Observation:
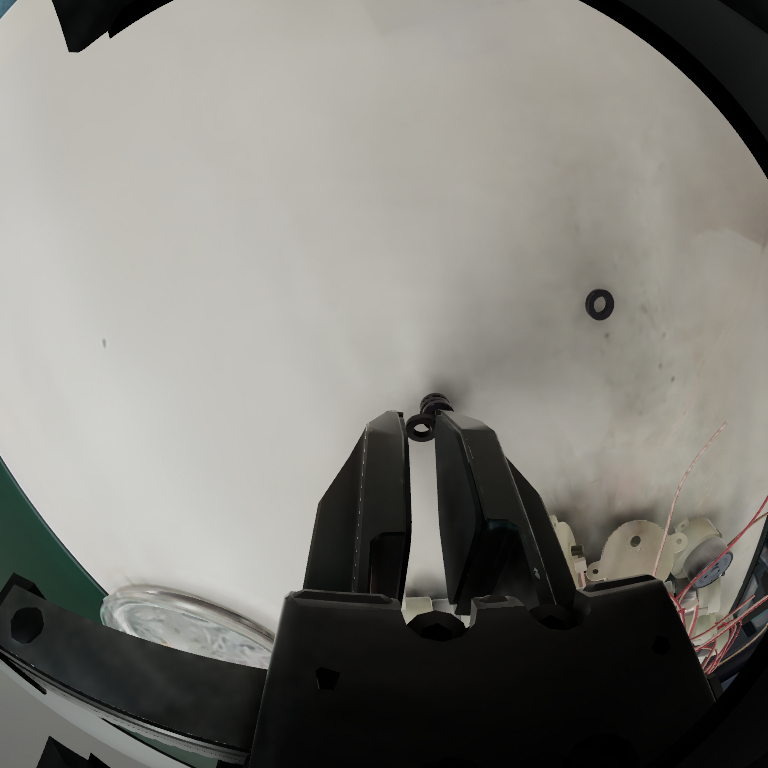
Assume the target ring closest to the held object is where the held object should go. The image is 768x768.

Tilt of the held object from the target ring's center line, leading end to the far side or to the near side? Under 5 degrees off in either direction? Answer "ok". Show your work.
If it were straight, the held object would be seen about 29° from end-on
It's seen about 44° from end-on
Its tail end leans 44 - 29 = 15° to the far side, so its leading end points to the near side
=> near side
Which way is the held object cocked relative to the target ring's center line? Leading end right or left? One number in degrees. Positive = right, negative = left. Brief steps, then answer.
Leading end at [422, 425]
10 mm back along its center line: [423, 452]
If it were straight, that would be at [424, 444]
The difference has a component of 2.2 px left
At about 3.86 px/mm, that's 2.2 / 3.86 = 0.6 mm
Its tail end leans asin(0.6 / 10) = 3° that way, so its leading end points right
=> +3
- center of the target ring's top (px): [438, 417]
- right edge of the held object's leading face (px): [439, 423]
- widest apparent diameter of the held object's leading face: 34 px
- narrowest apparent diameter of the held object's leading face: 24 px
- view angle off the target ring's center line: 29 degrees
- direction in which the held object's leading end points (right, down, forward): [0.03, -0.62, 0.79]
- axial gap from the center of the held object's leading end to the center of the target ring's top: 3.2 mm
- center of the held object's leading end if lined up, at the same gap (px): [439, 423]
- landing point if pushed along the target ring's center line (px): [421, 420]
